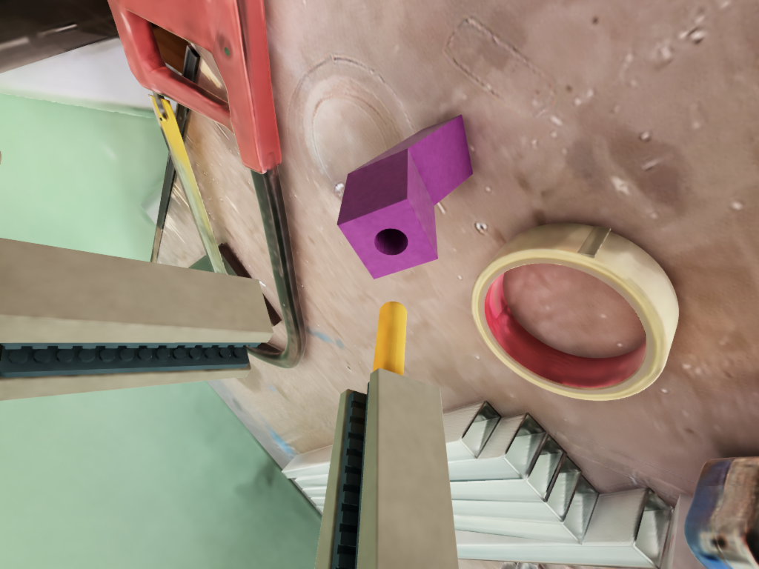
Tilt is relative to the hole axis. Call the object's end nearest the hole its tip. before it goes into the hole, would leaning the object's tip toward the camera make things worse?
yes
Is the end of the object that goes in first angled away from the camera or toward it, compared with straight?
toward
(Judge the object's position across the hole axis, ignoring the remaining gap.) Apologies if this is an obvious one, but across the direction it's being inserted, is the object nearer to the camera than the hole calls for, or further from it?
further
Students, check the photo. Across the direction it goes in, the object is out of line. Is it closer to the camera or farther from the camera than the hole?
Farther
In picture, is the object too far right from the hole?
Yes
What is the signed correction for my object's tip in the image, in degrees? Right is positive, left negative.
-2°
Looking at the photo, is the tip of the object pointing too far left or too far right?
It's pointing too far right.
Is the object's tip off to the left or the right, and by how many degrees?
The right, 2°
